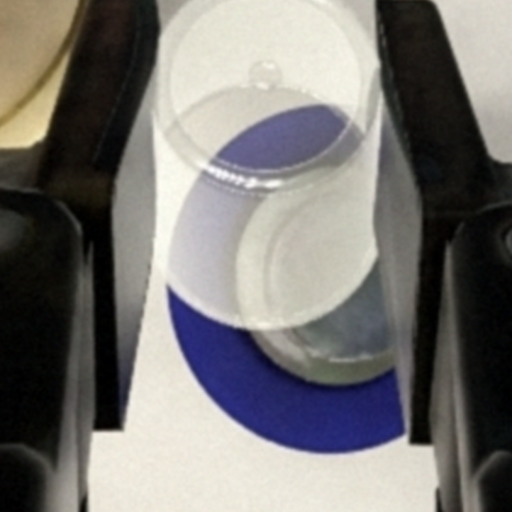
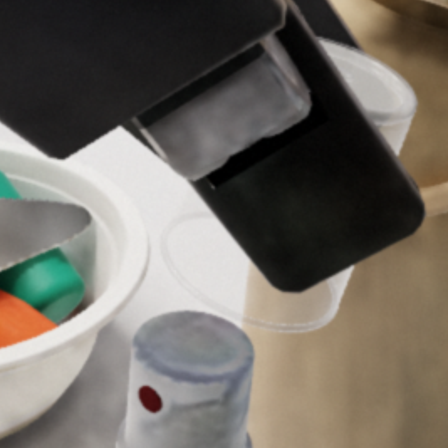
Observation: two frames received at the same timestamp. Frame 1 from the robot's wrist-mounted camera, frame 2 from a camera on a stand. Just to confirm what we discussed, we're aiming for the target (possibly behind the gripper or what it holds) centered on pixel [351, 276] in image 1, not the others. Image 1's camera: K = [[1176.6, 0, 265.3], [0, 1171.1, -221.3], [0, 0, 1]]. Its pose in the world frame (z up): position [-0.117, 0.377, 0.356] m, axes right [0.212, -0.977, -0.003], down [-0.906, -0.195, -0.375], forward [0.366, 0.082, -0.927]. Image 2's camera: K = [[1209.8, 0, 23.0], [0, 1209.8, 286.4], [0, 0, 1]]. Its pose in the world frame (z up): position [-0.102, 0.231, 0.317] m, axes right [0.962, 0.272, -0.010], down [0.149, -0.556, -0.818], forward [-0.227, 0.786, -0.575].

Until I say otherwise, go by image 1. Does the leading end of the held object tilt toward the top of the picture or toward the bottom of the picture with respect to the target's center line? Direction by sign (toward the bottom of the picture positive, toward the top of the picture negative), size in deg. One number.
+16
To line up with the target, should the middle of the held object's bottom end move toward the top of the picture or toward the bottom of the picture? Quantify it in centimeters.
0.82 cm down
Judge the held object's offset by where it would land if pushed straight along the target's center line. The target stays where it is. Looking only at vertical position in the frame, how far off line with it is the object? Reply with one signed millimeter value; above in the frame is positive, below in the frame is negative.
+8.2 mm
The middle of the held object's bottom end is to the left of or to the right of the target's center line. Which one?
Left
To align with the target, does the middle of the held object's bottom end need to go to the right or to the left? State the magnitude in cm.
0.99 cm right
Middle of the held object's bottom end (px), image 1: (263, 198)
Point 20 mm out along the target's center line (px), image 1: (364, 280)
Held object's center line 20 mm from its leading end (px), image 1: (264, 130)
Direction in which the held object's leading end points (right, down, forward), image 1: [-0.01, 0.62, 0.79]
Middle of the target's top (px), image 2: (192, 345)
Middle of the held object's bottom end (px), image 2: (248, 271)
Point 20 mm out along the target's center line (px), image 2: (203, 226)
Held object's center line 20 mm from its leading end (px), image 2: (303, 156)
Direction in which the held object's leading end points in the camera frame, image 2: [-0.27, 0.77, 0.58]
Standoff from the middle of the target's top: 0.62 cm
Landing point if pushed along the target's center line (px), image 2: (244, 306)
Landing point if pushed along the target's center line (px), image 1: (264, 200)
